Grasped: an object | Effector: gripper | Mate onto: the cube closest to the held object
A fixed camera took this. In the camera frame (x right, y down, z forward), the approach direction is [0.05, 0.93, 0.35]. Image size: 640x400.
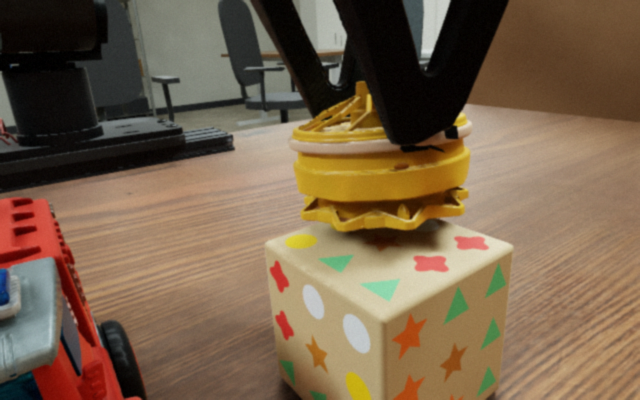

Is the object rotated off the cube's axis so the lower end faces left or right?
Right

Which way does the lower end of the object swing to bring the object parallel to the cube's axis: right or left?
Left

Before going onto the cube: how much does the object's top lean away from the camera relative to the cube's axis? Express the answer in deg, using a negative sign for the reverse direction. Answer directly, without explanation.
5

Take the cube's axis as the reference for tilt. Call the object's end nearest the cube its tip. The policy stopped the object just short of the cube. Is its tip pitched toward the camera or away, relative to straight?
Its tip is pitched toward the camera.

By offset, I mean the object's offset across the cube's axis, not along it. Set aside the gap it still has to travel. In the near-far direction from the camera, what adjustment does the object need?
Move it nearer the camera.
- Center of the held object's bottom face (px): [382, 204]
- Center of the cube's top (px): [384, 241]
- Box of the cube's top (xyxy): [262, 197, 517, 318]
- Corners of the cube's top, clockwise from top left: [262, 239], [384, 197], [517, 243], [383, 318]
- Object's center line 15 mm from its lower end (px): [379, 155]
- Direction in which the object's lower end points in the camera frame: [0.10, 0.96, 0.26]
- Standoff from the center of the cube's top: 6.2 mm
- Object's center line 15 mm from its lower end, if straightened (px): [382, 156]
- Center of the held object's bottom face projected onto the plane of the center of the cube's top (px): [382, 223]
